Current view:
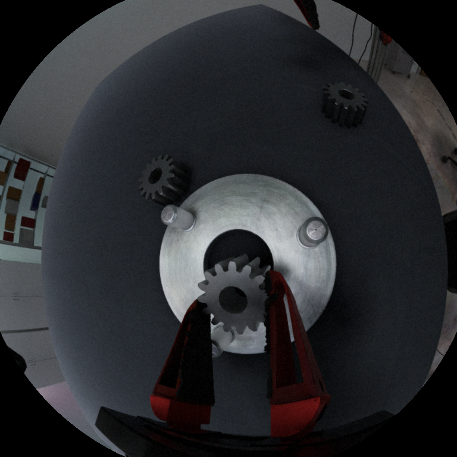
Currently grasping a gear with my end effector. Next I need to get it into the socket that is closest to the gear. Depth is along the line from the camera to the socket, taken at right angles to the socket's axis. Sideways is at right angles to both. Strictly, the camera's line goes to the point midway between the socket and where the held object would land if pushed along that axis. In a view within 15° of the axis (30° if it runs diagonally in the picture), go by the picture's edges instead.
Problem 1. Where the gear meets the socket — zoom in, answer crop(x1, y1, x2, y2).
crop(140, 210, 330, 400)
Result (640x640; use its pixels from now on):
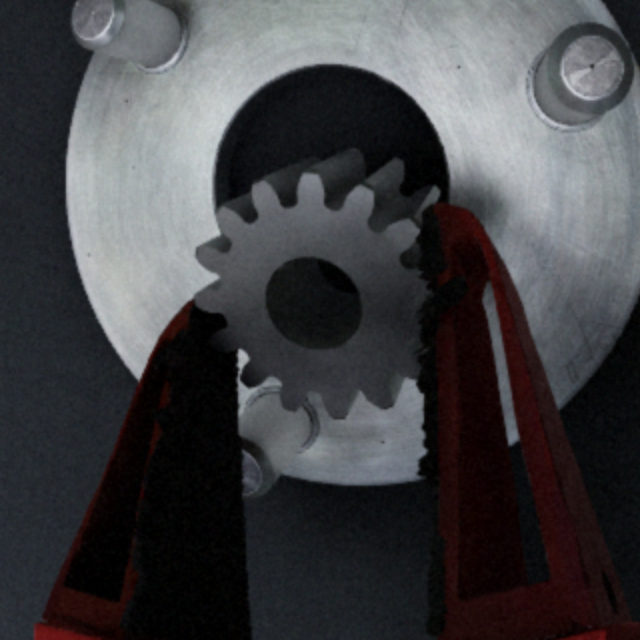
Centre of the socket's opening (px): [324, 188]
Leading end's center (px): [355, 256]
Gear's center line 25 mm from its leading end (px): [312, 304]
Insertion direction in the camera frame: [0.32, 0.16, 0.93]
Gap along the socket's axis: 6 mm
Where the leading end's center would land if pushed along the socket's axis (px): [361, 252]

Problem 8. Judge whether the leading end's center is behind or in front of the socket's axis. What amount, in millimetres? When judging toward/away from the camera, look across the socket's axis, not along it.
In front, 2 mm

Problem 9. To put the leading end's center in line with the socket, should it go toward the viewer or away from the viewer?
Away

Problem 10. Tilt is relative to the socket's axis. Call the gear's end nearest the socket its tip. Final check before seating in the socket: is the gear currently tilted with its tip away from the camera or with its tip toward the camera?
It is tilted with its tip 5° toward the camera.

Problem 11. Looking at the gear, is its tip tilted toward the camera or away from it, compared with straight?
toward

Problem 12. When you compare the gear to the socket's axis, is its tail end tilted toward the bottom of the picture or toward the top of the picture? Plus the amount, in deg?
Down, 7 degrees

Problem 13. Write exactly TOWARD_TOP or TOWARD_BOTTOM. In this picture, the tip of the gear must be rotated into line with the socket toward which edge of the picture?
TOWARD_BOTTOM
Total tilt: 8 degrees
